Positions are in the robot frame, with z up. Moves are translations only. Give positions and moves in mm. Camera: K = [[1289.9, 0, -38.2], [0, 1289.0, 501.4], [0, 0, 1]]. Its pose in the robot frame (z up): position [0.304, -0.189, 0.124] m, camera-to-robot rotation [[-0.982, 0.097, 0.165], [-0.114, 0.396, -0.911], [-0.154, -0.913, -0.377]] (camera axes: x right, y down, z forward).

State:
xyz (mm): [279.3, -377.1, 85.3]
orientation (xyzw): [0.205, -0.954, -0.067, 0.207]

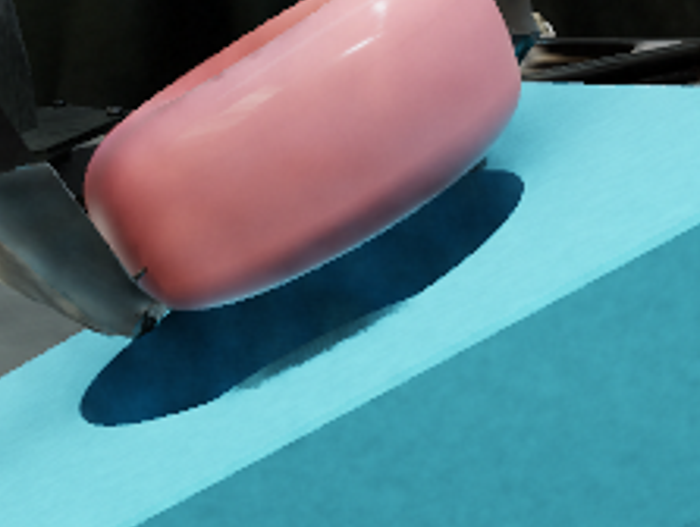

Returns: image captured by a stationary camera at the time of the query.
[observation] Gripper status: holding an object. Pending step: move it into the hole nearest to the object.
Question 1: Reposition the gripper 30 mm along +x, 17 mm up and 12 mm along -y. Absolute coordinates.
[309.3, -389.1, 102.3]
